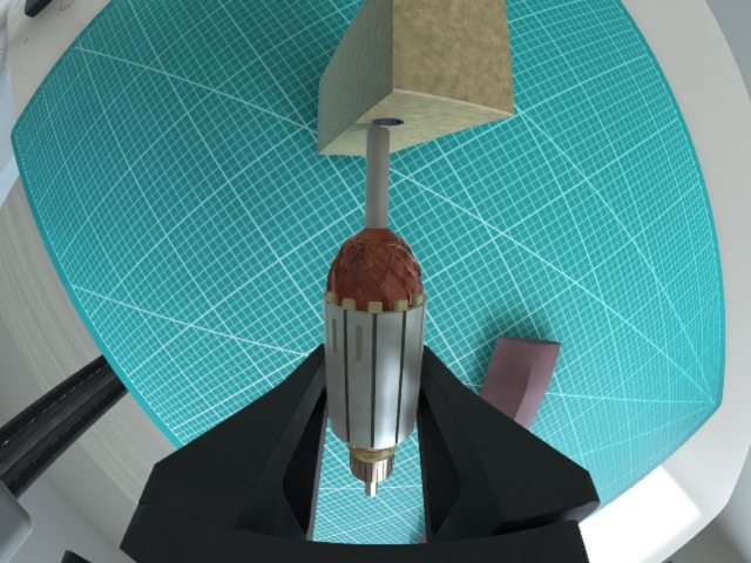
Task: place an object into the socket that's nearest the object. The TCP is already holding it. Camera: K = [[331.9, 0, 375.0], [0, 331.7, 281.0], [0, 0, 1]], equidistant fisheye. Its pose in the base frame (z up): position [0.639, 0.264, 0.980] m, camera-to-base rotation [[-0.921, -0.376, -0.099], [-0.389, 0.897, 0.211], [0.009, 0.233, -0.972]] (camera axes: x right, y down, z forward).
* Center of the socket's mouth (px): (387, 122)
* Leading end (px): (378, 128)
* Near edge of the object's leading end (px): (378, 126)
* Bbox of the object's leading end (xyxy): [366, 126, 389, 130]
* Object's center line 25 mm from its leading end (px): (376, 215)
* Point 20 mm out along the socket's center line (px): (386, 192)
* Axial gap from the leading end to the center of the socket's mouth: 1.5 mm
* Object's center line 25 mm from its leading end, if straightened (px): (376, 215)
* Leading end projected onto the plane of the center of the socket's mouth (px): (378, 123)
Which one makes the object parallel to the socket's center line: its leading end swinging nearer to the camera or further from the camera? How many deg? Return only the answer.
2.8 degrees further
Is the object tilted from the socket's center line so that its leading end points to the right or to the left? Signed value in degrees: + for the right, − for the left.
0.3
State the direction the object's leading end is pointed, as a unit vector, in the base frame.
[0.37, -0.93, 0.05]
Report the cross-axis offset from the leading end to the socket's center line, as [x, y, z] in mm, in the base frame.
[-2.4, -1.0, 2.1]
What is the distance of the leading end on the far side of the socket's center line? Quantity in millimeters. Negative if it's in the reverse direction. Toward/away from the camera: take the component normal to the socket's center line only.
2.0
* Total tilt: 2.9 degrees
